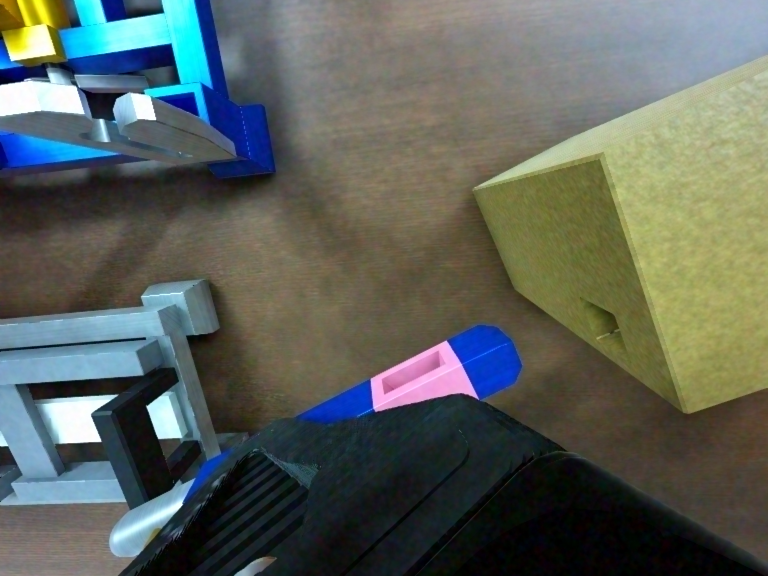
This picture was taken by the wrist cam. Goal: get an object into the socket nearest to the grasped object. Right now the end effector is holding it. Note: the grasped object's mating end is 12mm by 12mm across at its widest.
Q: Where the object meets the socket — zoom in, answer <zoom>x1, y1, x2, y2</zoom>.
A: <zoom>300, 80, 700, 480</zoom>
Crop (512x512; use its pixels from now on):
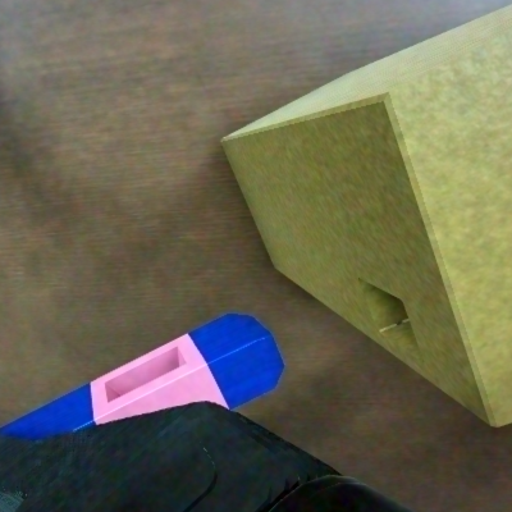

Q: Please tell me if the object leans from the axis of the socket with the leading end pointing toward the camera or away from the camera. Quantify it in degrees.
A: Away, 6°

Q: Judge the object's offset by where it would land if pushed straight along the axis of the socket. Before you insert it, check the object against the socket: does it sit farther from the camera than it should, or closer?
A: Closer

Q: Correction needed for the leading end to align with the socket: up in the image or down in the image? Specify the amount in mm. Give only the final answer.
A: Down, 4.5 mm

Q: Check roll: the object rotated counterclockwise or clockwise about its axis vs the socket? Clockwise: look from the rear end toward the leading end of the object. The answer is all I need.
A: Clockwise

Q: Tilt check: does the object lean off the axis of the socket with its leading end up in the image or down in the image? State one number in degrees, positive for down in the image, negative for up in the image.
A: -4

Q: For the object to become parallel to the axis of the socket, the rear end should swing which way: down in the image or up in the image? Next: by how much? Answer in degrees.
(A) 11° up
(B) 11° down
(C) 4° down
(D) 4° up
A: D

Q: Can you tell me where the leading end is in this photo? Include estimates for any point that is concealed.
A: (268,339)

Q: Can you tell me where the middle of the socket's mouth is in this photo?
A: (388,317)

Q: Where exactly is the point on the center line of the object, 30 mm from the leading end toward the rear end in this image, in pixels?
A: (134,406)

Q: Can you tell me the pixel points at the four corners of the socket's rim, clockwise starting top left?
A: (357,277), (402,299), (424,363), (378,331)

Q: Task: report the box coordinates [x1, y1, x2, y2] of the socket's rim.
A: [357, 277, 424, 363]

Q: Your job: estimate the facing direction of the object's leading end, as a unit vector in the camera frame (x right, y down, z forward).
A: [0.89, -0.46, -0.05]

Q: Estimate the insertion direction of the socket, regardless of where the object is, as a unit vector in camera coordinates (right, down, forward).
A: [0.89, -0.43, -0.17]

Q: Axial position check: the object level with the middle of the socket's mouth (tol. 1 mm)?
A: No

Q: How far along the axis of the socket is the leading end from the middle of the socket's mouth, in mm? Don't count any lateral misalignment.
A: 22.6 mm

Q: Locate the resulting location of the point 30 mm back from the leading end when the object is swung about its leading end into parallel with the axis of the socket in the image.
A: (133,395)

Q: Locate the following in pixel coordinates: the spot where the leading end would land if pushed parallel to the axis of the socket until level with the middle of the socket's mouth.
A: (384,292)

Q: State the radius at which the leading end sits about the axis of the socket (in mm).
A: 6.7 mm
